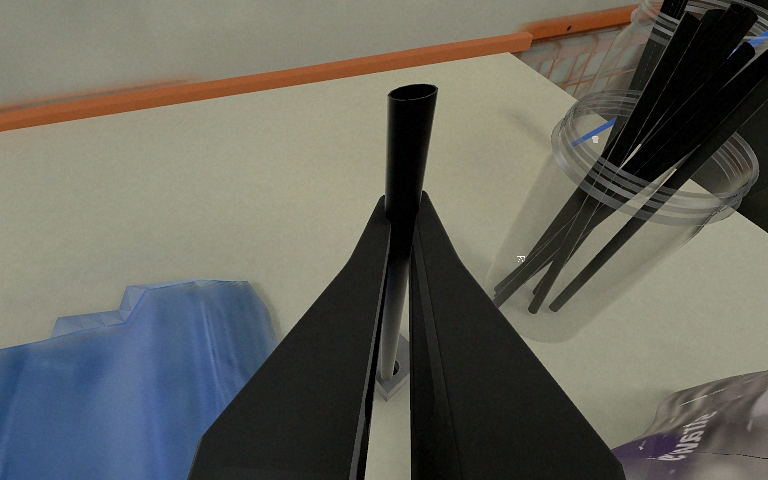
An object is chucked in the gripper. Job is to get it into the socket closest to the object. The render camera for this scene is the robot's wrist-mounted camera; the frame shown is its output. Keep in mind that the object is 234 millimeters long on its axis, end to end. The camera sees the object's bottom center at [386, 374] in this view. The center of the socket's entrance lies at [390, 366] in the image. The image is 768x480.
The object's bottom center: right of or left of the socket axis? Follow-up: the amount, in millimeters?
left, 1.9 mm
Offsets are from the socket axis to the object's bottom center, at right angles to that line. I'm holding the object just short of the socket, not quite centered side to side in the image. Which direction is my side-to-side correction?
Rightward.
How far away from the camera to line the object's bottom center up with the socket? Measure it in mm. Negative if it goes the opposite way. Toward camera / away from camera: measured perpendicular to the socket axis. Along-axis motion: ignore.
8.3
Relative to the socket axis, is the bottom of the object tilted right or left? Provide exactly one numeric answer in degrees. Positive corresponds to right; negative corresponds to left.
0.7
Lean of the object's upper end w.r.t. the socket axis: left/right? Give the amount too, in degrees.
left, 0.7 degrees
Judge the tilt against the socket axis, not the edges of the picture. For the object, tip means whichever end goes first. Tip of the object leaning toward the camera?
No
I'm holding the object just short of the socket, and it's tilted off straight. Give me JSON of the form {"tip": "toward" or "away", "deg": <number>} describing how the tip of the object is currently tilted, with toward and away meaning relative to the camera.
{"tip": "away", "deg": 5.9}
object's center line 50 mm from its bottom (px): [388, 357]
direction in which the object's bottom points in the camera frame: [-0.01, 0.53, 0.85]
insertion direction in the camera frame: [-0.04, 0.62, 0.79]
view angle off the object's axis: 11.5 degrees
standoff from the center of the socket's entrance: 5.9 mm
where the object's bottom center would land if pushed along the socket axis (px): [386, 377]
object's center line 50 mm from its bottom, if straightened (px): [390, 349]
